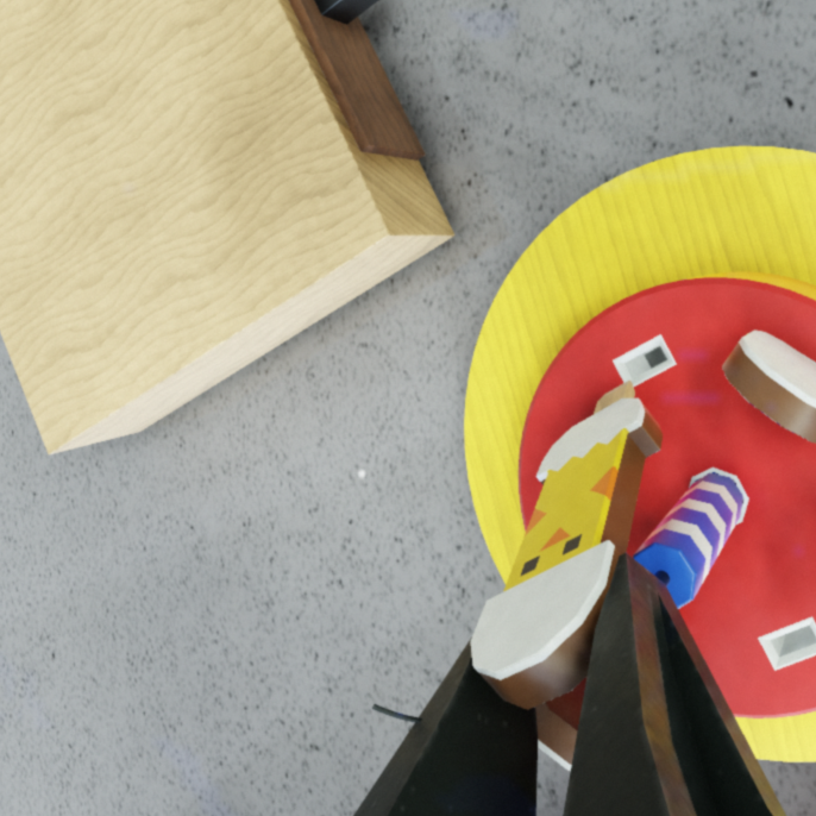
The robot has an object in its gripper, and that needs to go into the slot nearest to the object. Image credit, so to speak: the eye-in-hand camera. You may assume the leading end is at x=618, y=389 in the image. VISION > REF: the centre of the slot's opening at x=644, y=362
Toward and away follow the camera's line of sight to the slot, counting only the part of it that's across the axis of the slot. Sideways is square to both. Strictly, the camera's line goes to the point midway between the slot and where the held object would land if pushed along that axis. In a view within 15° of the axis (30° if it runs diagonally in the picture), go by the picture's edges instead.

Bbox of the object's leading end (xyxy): [603, 378, 634, 399]
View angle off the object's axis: 31°
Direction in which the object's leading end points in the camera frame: [0.18, -0.36, 0.91]
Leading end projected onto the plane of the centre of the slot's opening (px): x=631, y=382
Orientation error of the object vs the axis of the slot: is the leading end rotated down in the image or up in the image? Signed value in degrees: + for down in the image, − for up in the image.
-22
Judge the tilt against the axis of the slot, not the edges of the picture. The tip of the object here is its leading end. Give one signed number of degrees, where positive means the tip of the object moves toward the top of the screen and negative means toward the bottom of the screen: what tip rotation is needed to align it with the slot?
-22
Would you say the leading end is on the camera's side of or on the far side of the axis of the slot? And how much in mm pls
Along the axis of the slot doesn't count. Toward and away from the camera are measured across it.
Far side, 5.3 mm
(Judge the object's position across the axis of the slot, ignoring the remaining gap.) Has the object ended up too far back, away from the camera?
Yes
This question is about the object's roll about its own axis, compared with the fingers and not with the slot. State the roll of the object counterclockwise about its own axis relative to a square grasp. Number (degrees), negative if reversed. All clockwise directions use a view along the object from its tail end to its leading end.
-1
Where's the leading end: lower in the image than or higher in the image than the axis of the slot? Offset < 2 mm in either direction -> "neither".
Lower
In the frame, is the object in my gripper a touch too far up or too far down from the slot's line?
down
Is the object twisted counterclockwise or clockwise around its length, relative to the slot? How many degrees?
Counterclockwise, 2°
